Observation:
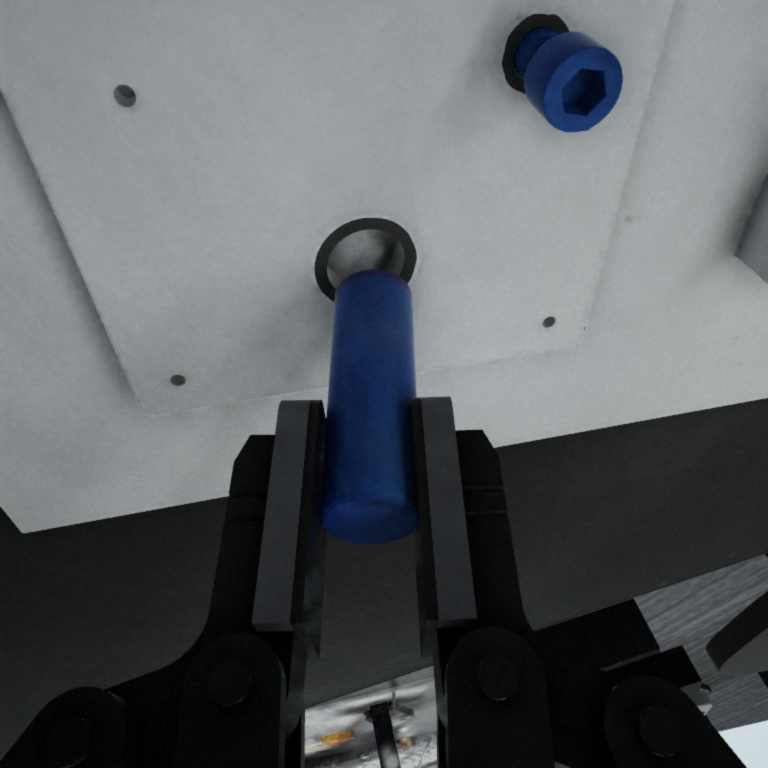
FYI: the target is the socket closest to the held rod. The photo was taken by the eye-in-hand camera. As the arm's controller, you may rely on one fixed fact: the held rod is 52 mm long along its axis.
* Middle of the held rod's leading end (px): (373, 297)
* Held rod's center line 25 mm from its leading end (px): (372, 390)
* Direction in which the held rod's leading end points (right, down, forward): [0.00, -0.77, 0.64]
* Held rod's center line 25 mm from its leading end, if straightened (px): (400, 378)
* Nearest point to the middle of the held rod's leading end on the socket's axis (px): (372, 281)
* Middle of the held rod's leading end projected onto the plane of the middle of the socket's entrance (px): (368, 282)
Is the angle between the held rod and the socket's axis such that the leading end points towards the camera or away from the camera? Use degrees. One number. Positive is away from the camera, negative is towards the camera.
-3
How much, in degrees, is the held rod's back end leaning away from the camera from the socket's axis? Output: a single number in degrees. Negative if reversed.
3
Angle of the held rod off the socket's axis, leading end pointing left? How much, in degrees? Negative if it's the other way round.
-13
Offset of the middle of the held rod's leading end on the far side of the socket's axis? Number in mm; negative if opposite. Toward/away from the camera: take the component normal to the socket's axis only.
4
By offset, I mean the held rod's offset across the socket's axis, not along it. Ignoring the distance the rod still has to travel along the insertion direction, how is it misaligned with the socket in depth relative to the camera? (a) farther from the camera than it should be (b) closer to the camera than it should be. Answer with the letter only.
a
